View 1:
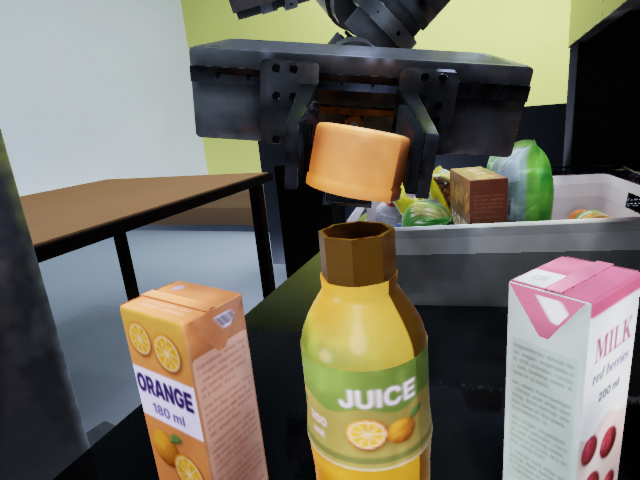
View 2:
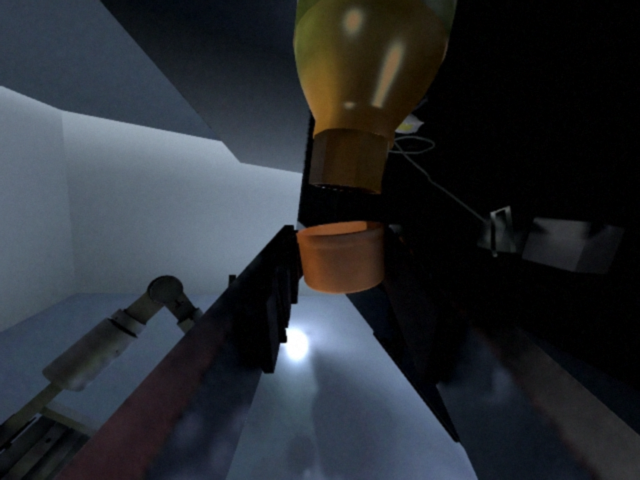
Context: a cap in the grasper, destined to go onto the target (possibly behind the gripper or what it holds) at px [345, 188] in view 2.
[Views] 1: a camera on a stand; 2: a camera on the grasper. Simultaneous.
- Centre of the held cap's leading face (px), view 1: (352, 188)
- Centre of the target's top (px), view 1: (355, 229)
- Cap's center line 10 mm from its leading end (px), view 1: (358, 158)
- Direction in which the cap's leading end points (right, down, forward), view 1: [-0.16, 0.94, 0.30]
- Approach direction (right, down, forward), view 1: [0.09, 0.96, 0.27]
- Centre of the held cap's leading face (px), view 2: (338, 227)
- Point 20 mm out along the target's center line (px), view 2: (336, 244)
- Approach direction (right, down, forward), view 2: [0.14, -0.97, -0.18]
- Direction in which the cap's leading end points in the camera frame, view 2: [-0.11, -0.98, -0.19]
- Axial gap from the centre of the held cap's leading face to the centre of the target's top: 0.014 m
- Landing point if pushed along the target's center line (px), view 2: (344, 188)
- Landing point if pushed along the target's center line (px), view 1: (355, 229)
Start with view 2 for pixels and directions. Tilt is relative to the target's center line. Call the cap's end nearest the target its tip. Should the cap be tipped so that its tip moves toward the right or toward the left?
Its tip should move toward the right.
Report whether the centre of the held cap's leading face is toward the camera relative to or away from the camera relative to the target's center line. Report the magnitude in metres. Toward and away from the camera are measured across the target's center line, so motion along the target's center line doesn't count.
0.000 m
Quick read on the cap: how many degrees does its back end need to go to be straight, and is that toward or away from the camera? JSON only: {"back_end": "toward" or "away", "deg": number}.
{"back_end": "toward", "deg": 2}
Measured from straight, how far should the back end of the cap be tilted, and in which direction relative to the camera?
2°, toward the camera
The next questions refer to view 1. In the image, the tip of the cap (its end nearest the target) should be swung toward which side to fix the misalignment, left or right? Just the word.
right
